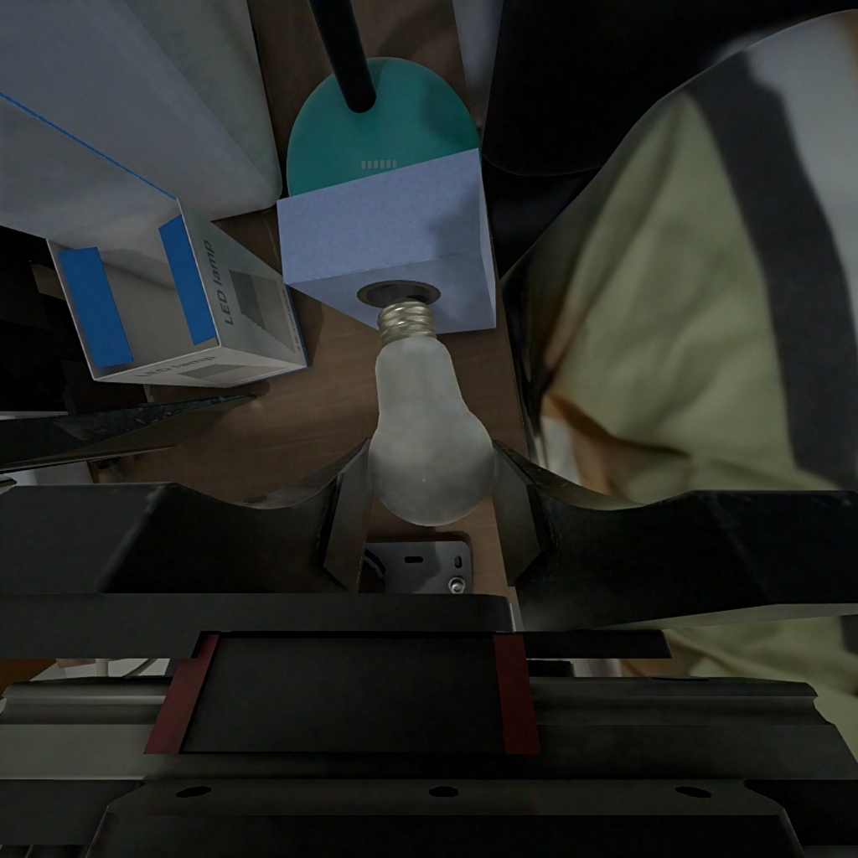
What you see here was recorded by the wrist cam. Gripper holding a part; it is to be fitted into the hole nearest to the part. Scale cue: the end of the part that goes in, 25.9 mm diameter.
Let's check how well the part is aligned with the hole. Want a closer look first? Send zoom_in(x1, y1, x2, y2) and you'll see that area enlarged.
zoom_in(250, 210, 520, 480)
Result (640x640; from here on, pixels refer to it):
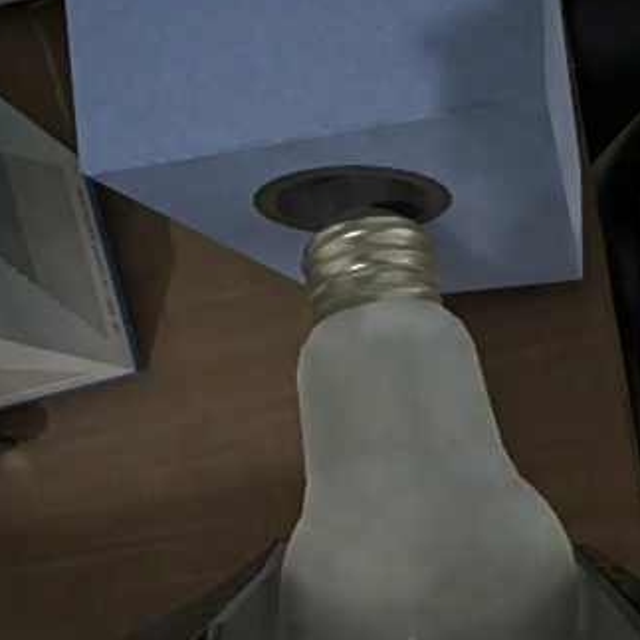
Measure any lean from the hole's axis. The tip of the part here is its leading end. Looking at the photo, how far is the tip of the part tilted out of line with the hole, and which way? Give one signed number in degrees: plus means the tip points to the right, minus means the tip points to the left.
-8°
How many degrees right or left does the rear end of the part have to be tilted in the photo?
8° left.
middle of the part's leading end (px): (359, 217)
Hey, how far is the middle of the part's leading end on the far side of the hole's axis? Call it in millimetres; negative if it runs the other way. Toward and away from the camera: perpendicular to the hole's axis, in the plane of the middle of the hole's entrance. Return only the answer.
+1.6
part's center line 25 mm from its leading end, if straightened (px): (365, 347)
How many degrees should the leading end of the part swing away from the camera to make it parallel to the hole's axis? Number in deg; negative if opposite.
-8
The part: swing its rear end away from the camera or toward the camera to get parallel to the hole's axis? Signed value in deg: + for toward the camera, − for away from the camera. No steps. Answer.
-8
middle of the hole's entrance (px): (353, 204)
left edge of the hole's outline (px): (273, 206)
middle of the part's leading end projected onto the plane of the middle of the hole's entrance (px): (358, 207)
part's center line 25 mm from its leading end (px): (382, 341)
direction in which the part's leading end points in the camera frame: [-0.18, -0.98, 0.02]
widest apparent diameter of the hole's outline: 159 px
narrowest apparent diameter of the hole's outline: 56 px
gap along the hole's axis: 1.8 mm
